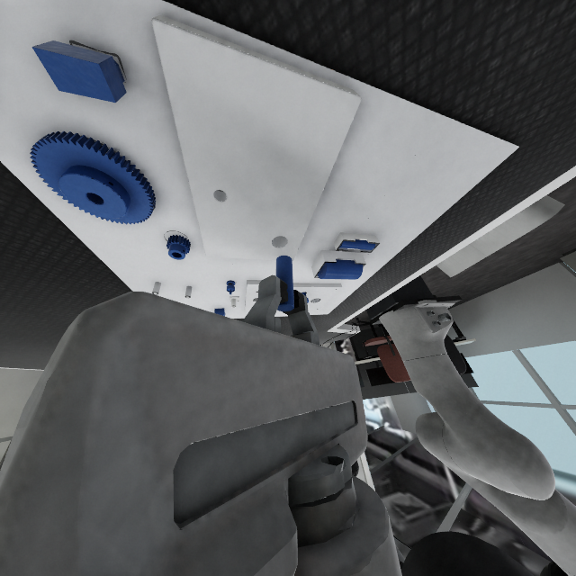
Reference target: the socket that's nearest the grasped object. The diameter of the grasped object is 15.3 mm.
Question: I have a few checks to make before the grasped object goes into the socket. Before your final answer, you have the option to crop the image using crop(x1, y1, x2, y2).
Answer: crop(230, 170, 380, 320)
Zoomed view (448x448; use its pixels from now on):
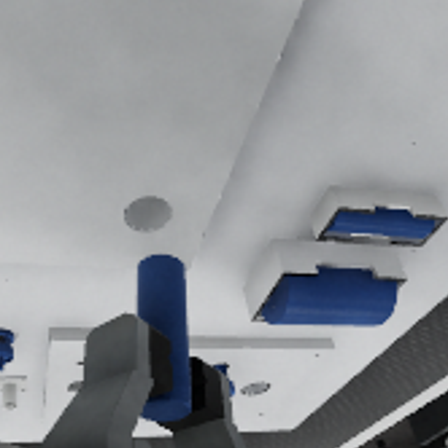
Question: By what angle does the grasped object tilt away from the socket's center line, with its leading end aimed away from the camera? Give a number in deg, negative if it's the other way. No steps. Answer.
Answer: 1
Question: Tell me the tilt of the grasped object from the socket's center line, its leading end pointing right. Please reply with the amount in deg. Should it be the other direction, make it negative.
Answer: 7
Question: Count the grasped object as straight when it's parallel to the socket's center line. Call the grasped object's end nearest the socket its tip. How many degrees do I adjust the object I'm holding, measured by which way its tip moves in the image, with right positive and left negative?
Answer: -7°
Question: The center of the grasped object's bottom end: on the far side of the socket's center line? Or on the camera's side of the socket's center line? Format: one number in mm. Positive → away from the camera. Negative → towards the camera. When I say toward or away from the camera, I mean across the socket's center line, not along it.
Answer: -11.7
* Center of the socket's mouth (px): [148, 215]
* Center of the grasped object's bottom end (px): [161, 268]
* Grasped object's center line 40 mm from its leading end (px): [162, 381]
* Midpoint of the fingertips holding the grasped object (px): [161, 348]
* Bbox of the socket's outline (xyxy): [124, 197, 171, 231]
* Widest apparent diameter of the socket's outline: 48 px
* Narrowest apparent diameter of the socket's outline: 34 px
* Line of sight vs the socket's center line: 46°
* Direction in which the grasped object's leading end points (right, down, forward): [-0.02, -0.87, 0.50]
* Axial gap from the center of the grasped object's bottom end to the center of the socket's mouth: 34.9 mm
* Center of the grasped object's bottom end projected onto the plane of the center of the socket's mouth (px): [147, 191]
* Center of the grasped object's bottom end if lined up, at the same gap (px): [161, 290]
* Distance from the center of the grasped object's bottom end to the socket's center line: 11.7 mm
